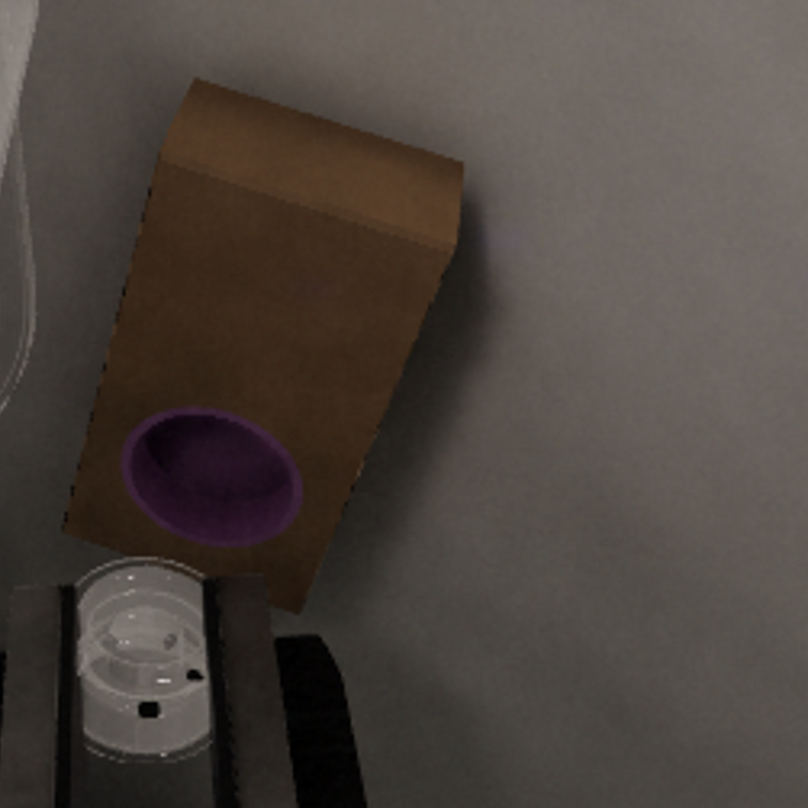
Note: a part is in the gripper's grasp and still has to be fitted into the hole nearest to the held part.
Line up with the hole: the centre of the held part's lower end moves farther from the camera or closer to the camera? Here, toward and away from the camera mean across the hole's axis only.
farther

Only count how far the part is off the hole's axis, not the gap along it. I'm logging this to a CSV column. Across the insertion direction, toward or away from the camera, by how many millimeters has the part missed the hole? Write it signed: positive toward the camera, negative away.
3.0

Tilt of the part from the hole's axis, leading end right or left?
left

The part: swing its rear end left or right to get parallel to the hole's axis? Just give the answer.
left

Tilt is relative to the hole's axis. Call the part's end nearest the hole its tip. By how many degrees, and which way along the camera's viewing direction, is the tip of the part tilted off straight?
6° away from the camera

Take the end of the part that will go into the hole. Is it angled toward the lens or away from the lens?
Away from the lens

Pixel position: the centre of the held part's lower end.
(148, 617)

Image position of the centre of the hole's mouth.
(210, 479)

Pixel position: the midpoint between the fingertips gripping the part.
(144, 641)

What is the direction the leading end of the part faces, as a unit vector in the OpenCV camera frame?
[0.05, -0.46, 0.89]

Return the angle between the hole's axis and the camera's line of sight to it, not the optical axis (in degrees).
45

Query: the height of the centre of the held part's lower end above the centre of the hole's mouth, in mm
25.9

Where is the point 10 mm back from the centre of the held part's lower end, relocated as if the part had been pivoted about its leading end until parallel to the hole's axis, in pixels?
(124, 692)

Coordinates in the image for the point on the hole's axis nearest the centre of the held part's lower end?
(162, 641)
